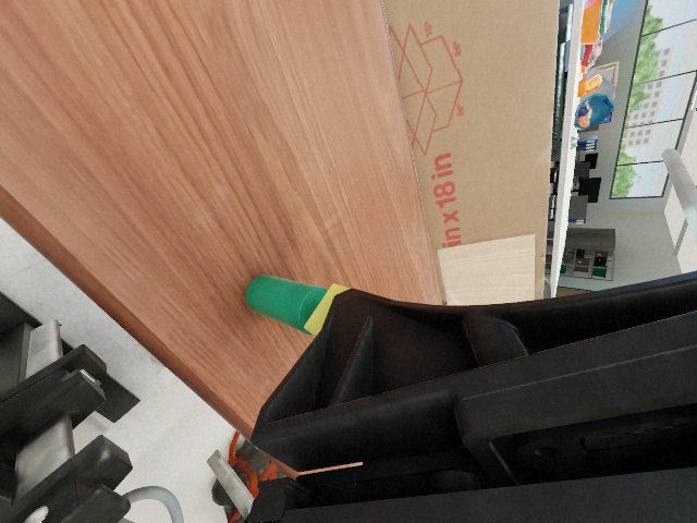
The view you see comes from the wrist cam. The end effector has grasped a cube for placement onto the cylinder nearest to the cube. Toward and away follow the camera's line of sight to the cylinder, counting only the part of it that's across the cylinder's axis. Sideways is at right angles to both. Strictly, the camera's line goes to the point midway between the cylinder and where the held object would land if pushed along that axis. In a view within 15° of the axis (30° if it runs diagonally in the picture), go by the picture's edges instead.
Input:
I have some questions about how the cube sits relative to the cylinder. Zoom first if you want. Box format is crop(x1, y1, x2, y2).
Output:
crop(260, 260, 370, 370)
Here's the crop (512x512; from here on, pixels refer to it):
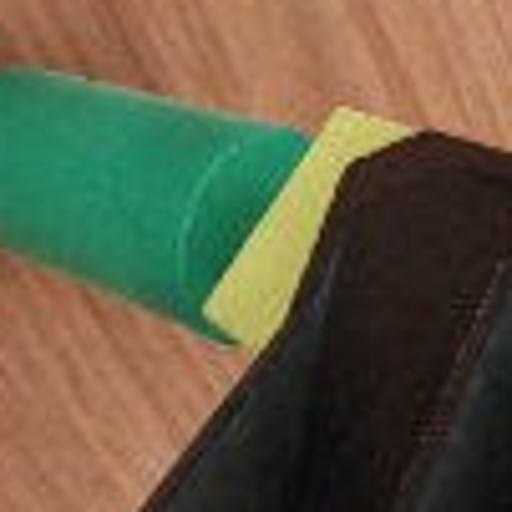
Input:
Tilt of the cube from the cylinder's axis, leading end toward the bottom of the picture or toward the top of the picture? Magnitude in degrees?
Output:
Up, 6°
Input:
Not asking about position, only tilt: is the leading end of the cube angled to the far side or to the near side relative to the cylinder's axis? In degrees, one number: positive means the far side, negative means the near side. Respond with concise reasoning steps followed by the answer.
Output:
If it were straight, the cube would be seen about 49° from end-on
It's seen about 35° from end-on
Its tail end leans 49 - 35 = 14° to the near side, so its leading end points to the far side
So: 14
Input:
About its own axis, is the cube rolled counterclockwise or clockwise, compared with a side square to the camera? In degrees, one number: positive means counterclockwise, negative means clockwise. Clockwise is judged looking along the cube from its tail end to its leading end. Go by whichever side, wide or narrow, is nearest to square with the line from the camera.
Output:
-6
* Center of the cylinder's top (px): x=270, y=237
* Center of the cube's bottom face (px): x=347, y=260
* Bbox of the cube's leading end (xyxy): [196, 100, 478, 413]
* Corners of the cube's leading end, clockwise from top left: x=337, y=100, x=478, y=216, x=356, y=413, x=196, y=310
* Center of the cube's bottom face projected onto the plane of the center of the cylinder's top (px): x=285, y=239
